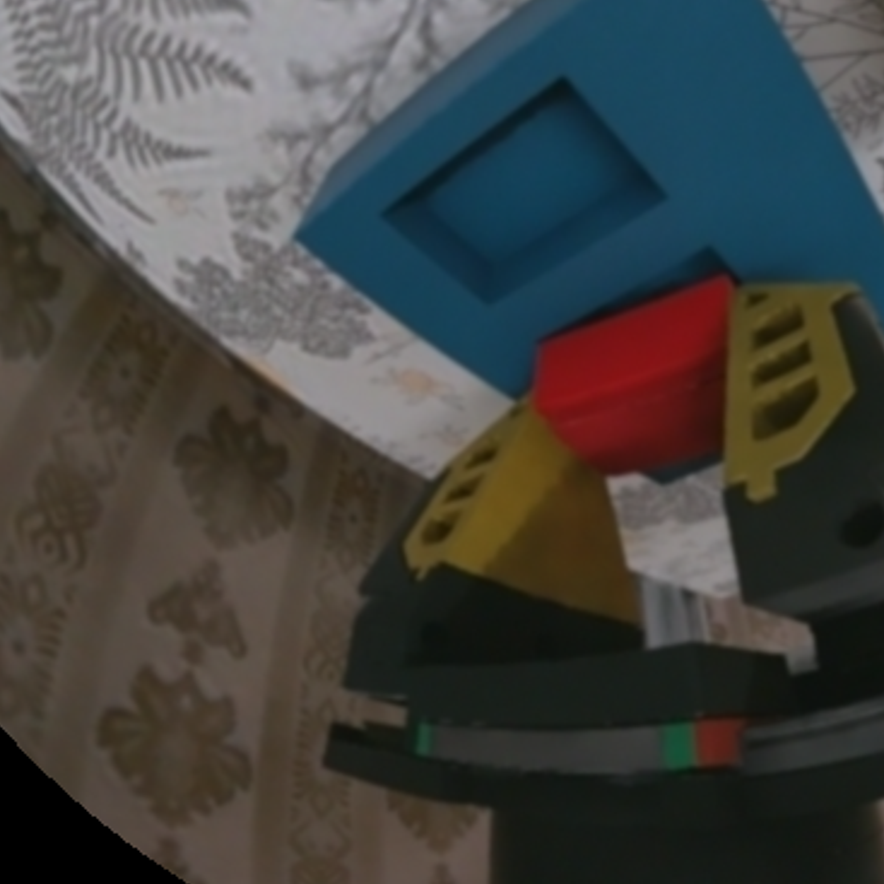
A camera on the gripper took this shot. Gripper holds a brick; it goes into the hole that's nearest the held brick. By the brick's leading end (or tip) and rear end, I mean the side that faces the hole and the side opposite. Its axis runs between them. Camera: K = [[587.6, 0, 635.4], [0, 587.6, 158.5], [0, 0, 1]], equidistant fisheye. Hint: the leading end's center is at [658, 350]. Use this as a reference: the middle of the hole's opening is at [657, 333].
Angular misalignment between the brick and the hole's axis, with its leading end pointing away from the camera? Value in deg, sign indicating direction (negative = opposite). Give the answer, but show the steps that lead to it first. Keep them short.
Leading end at [658, 350]
20 mm back along its center line: [663, 419]
If it were straight, that would be at [669, 419]
The difference has a component of 1.4 px toward the camera
At about 2.33 px/mm, that's 1.4 / 2.33 = 0.6 mm
Its rear end leans asin(0.6 / 20) = 2° that way, so its leading end points away from the camera
Answer: 2
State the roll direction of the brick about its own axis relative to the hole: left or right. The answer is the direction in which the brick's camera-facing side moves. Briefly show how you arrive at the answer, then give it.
Across its leading end, its midline runs from [573, 378] to [751, 317]
Matched to the hole, that would run from [581, 385] to [745, 309]
So it's rolled about 8° right
Answer: Right
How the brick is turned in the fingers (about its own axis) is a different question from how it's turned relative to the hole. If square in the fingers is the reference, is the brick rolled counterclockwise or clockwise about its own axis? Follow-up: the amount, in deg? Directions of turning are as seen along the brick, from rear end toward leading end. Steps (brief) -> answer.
Across its leading end, its midline runs from [573, 378] to [751, 317]
Square in the fingers, that would run from [581, 385] to [745, 308]
So it's rolled about 8° clockwise
Answer: Clockwise, 8°
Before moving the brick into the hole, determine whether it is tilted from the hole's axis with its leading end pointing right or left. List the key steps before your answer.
Leading end at [658, 350]
20 mm back along its center line: [663, 419]
If it were straight, that would be at [669, 419]
The difference has a component of 6.4 px left
At about 4.6 px/mm, that's 6.4 / 4.6 = 1.4 mm
Its rear end leans asin(1.4 / 20) = 4° that way, so its leading end points right
Answer: Right
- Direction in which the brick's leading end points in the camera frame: [-0.02, -0.52, 0.85]
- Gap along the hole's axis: 5.4 mm
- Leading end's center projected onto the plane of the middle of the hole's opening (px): [656, 334]
